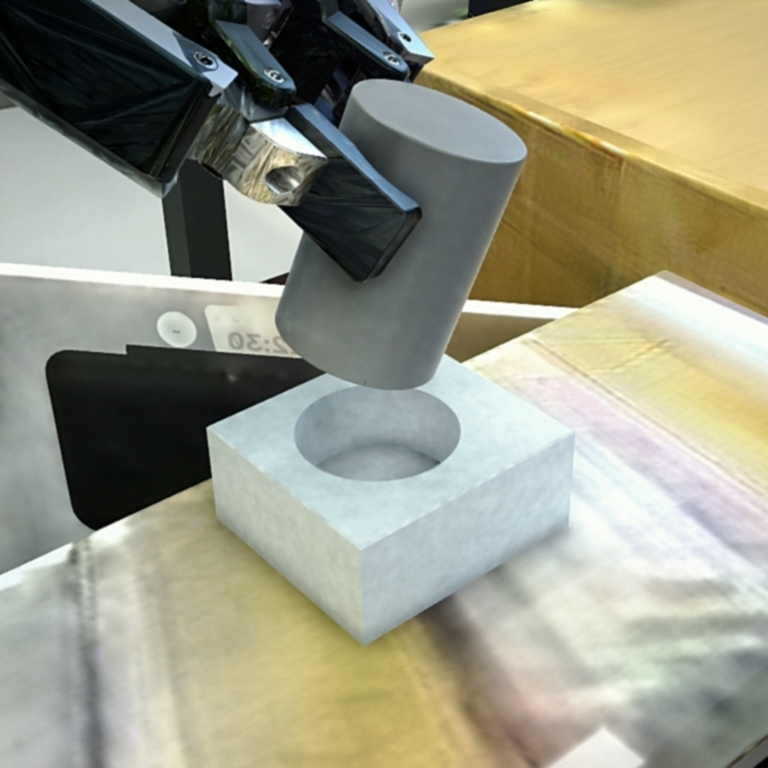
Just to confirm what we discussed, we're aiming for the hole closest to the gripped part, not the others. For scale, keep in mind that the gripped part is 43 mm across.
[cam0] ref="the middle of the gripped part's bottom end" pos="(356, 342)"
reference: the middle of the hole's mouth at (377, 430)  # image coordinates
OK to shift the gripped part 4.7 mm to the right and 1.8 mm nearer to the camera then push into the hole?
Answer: No. Tilt the gripped part's rear end 20.3 degrees to the left and 2.8 degrees nearer to the camera, pivoting on its bottom. Then make that move, and push it straight in.
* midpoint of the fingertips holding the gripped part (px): (443, 237)
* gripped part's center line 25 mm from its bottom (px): (388, 256)
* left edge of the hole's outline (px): (293, 432)
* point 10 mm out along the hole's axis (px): (376, 398)
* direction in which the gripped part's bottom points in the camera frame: [-0.33, 0.82, 0.47]
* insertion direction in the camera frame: [0.02, 0.83, 0.55]
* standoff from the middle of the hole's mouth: 26.2 mm
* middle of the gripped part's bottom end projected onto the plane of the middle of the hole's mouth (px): (359, 426)
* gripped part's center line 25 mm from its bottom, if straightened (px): (352, 253)
